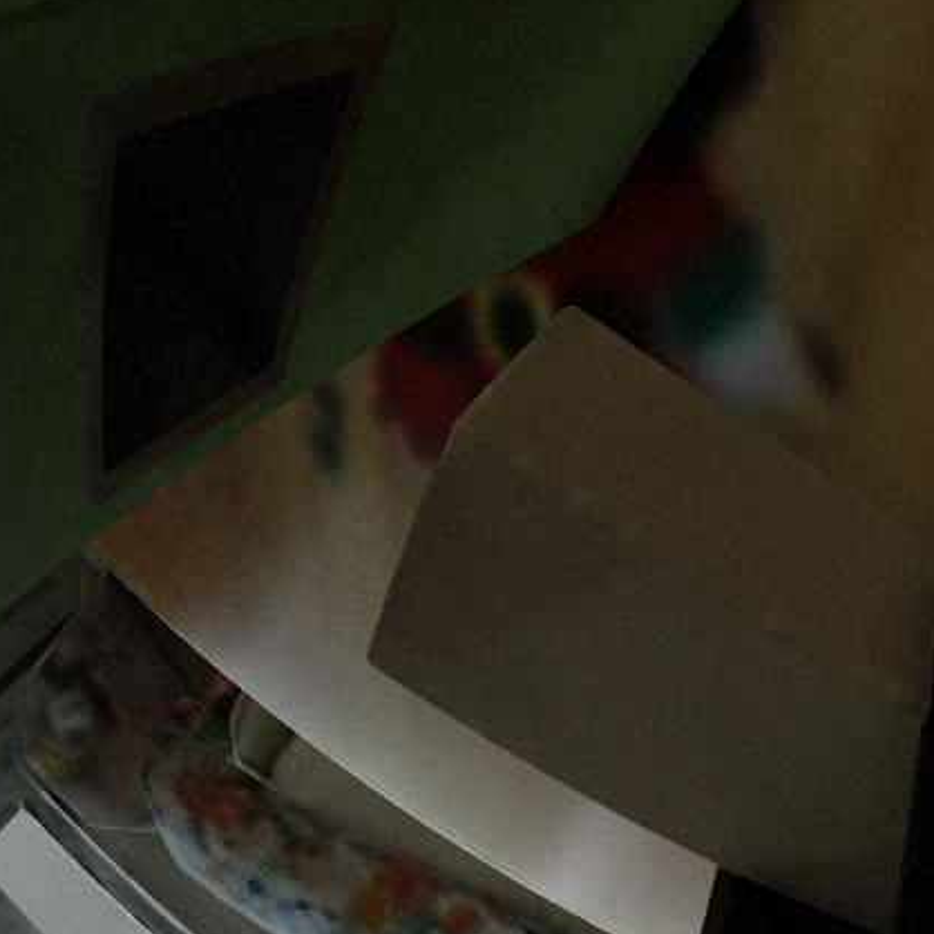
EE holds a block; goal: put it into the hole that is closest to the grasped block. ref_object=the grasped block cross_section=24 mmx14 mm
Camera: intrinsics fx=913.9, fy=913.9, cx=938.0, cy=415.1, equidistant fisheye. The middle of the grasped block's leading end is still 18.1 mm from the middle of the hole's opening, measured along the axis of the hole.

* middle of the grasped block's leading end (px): [453, 489]
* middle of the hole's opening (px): [209, 281]
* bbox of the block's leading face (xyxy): [361, 296, 570, 663]
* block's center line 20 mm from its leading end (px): [723, 662]
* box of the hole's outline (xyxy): [104, 66, 360, 475]
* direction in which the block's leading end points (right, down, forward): [-0.79, -0.55, -0.26]
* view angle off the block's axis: 82.0 degrees
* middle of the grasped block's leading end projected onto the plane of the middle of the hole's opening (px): [270, 299]

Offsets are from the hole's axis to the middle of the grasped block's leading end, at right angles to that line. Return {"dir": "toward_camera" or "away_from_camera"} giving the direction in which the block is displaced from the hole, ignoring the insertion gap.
{"dir": "away_from_camera"}

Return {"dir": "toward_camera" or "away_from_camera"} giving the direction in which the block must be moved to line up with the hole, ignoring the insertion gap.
{"dir": "toward_camera"}

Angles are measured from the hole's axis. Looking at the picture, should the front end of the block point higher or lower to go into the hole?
higher

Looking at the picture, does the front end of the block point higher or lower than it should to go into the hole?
lower

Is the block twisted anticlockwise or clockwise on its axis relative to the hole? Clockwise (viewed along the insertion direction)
clockwise

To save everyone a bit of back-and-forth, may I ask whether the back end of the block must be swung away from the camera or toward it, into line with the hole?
Toward

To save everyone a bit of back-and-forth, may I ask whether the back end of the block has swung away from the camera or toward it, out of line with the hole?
Away
